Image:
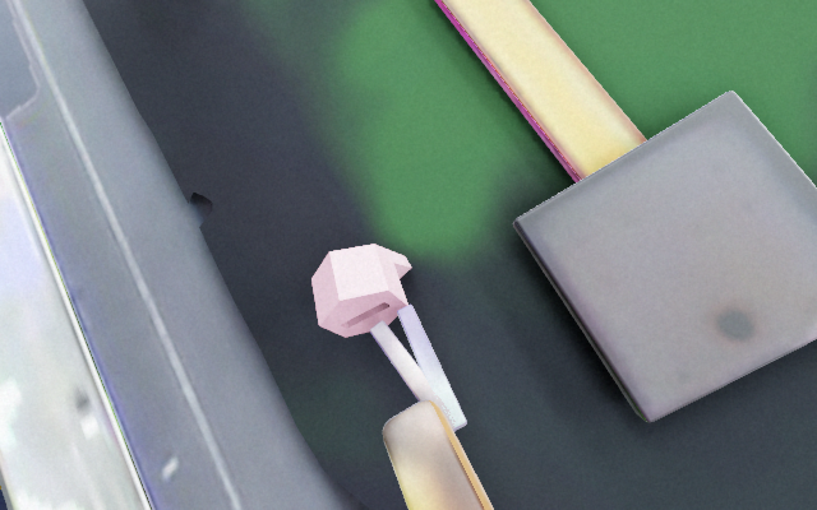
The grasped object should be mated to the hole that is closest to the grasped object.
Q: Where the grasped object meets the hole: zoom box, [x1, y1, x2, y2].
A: [230, 200, 540, 510]
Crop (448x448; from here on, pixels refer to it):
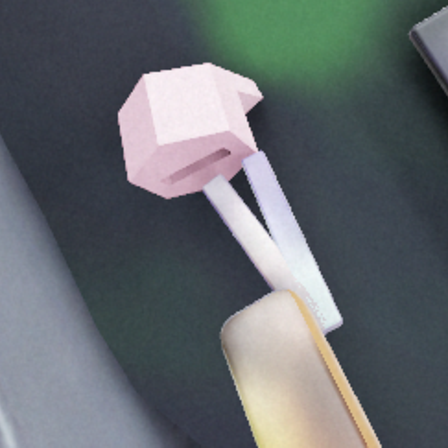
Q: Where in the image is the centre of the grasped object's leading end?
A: (232, 167)
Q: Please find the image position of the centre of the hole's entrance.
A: (195, 167)
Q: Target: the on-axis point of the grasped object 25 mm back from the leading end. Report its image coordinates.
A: (276, 257)
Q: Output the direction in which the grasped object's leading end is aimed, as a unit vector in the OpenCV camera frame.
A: [-0.40, -0.61, 0.68]
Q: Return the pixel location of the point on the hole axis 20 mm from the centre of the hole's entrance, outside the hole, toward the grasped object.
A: (215, 245)
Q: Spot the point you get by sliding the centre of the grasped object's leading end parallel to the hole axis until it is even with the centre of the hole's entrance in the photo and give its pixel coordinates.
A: (228, 156)
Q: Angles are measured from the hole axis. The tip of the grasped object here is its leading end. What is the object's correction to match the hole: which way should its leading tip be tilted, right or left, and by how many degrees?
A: Right, 7.2 degrees
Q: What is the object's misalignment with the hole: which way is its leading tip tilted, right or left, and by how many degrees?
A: Left, 7.2 degrees
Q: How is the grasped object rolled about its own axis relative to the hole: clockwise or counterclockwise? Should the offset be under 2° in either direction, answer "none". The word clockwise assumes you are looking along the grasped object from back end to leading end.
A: Clockwise
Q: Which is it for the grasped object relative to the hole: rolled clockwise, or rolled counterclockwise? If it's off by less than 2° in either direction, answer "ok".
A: Clockwise
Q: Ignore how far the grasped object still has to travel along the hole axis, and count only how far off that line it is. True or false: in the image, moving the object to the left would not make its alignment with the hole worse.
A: True
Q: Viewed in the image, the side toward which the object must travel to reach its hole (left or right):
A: Left
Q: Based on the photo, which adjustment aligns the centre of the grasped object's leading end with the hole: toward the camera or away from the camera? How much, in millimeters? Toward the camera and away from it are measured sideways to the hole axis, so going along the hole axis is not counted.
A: 0.4 mm away
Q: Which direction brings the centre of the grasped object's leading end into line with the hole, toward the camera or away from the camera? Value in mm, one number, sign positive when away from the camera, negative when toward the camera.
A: 0.4
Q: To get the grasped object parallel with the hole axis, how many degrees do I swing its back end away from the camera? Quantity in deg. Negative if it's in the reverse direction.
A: 9.8
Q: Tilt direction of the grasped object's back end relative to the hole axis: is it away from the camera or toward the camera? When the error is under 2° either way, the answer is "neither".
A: Toward
